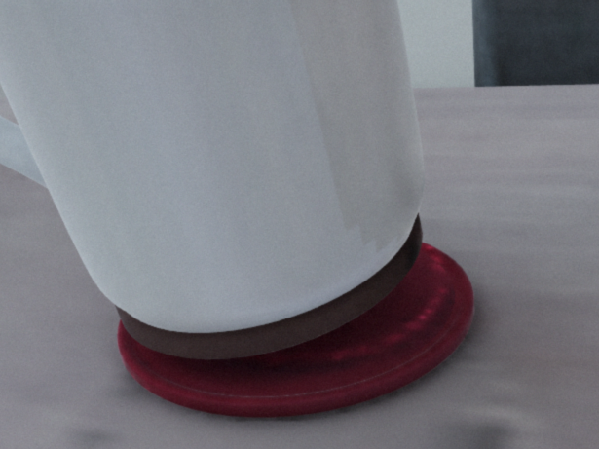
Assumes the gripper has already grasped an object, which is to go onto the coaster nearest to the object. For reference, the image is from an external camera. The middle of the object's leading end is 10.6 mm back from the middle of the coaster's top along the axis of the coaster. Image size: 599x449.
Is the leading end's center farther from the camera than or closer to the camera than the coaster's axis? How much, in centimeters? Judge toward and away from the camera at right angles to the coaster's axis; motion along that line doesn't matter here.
0.02 cm closer
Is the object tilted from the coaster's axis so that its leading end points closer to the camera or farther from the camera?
Farther
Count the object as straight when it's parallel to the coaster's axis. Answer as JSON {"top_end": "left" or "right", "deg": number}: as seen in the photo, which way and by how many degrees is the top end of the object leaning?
{"top_end": "left", "deg": 8}
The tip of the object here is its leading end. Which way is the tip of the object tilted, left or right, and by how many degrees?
Right, 8 degrees
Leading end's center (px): (268, 265)
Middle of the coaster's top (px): (292, 300)
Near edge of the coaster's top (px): (308, 401)
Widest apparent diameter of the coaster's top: 362 px
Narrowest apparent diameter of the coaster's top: 172 px
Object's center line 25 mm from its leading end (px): (239, 174)
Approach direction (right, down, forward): [0.14, 0.88, 0.45]
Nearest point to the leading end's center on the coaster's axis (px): (286, 261)
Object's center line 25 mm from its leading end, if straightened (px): (253, 168)
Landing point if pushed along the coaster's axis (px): (274, 303)
